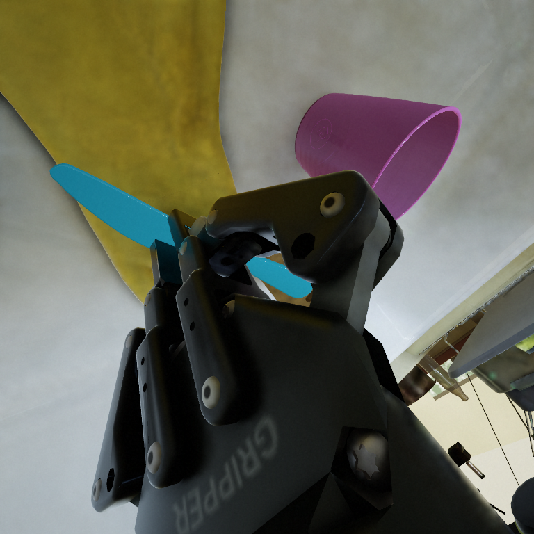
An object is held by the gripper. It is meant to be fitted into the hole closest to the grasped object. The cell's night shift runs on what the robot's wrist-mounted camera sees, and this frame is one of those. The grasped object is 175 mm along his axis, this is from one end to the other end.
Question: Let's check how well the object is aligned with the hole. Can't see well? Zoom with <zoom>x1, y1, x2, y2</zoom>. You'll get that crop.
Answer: <zoom>210, 220, 330, 340</zoom>
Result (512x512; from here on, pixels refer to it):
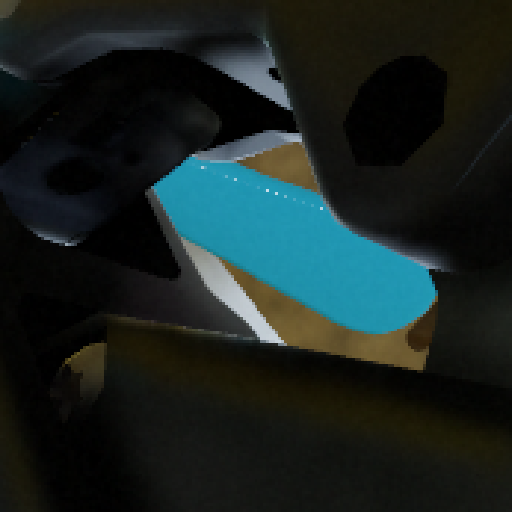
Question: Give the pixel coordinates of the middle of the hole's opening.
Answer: (450, 309)
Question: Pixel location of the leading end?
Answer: (422, 302)
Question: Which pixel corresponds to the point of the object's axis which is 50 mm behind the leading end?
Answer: (244, 220)
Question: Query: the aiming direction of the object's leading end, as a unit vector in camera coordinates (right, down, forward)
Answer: [0.72, 0.34, 0.60]
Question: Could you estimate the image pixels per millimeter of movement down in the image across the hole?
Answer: 4.7
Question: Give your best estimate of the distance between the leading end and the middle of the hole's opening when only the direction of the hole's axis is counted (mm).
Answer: 14.9 mm
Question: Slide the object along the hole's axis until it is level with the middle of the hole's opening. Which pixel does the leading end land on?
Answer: (451, 309)
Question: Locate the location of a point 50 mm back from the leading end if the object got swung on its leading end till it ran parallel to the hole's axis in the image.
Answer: (293, 269)
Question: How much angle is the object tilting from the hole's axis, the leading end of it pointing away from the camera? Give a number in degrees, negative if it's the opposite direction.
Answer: -16.1
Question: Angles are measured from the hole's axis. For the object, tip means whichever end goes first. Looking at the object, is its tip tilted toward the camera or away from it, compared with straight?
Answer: toward
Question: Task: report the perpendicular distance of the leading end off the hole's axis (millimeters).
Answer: 0.5 mm
